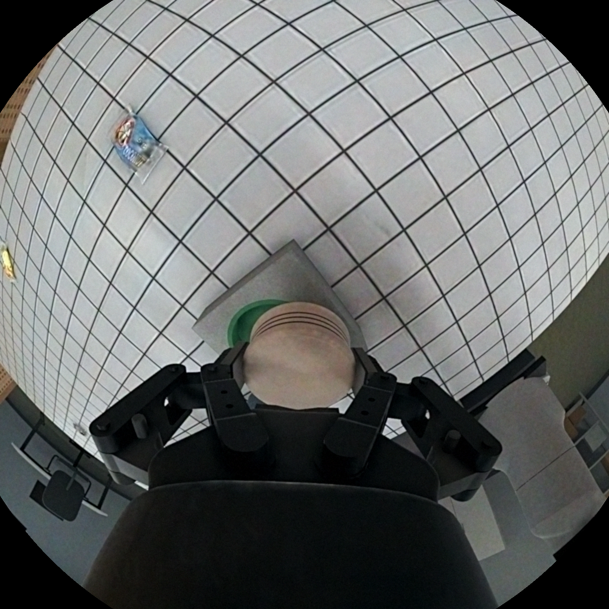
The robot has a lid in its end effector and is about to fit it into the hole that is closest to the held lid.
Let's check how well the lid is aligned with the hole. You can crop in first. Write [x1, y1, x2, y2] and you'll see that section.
[160, 230, 420, 490]
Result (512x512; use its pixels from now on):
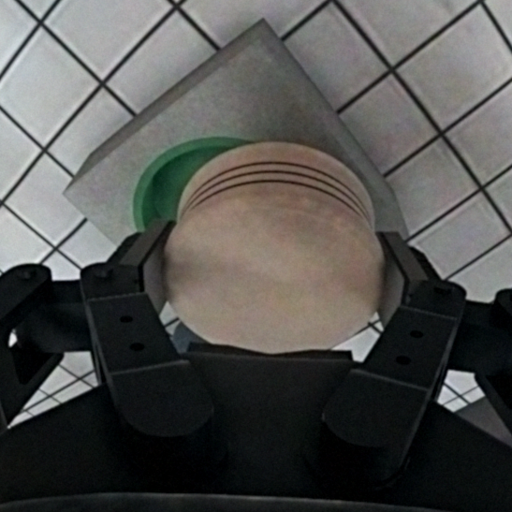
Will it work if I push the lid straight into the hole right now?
No. Move the lid 18 mm to the left and 17 mm away from the viewer. Then push it straight in.
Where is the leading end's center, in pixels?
(275, 227)
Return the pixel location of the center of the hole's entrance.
(225, 222)
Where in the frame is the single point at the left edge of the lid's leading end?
(178, 216)
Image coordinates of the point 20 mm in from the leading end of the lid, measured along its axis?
(273, 269)
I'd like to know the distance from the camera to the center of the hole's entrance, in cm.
19.0 cm
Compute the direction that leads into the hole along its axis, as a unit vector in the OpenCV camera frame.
[0.00, -0.46, 0.89]
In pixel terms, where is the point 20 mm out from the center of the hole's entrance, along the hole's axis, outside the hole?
(219, 255)
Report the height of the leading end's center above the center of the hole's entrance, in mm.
23
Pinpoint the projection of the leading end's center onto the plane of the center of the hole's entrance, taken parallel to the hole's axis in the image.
(276, 190)
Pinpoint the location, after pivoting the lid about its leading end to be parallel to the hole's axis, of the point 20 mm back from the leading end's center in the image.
(274, 267)
